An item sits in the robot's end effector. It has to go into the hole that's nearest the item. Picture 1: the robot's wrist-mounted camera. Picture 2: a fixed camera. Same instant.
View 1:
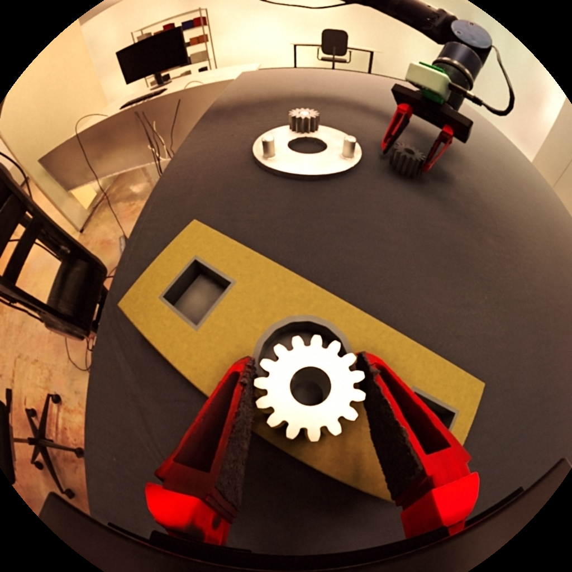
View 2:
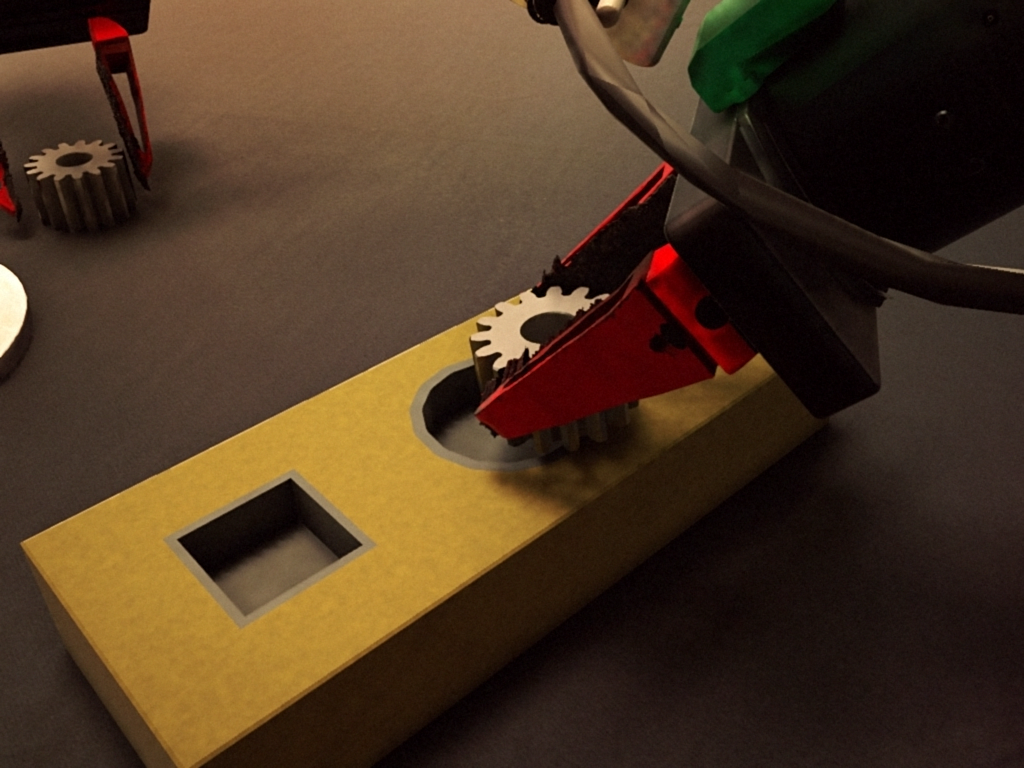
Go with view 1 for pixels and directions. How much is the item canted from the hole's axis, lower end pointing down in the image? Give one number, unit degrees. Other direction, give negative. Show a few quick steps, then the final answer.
Lower end at (307, 396)
20 mm back along its center line: (309, 388)
If it were straight, that would be at (309, 395)
The difference has a component of 7.5 px up in the image
At about 2.52 px/mm, that's 7.5 / 2.52 = 3.0 mm
Its top leans asin(3.0 / 20) = 9° that way, so its lower end points down in the image
Answer: 9
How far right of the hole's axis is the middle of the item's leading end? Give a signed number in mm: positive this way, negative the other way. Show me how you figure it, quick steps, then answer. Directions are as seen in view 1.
Lower end at (307, 396), hole at (303, 363)
Gap along the axis ≈ 3.4 mm
Pushed straight in, it lands at (306, 396)
Its miss has a component of 2.6 px right
Scale that way ≈ 2.06 px/mm
Offset = 2.6 / 2.06 = 1.3 mm
Answer: 1.3
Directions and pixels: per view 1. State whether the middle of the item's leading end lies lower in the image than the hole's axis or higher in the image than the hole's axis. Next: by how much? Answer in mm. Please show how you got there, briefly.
Lower end at (307, 396), hole at (303, 363)
Gap along the axis ≈ 3.4 mm
Pushed straight in, it lands at (306, 396)
Its miss has a component of 32.6 px down in the image
Scale that way ≈ 2.01 px/mm
Offset = 32.6 / 2.01 = 16.2 mm
Answer: Lower, 16.2 mm
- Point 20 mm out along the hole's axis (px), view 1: (305, 356)
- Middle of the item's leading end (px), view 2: (561, 404)
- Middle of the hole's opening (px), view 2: (503, 408)
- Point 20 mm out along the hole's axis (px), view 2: (502, 349)
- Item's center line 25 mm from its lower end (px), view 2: (549, 327)
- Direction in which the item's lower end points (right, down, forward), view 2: [0.16, 0.81, 0.57]
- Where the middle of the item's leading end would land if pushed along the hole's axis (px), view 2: (561, 414)
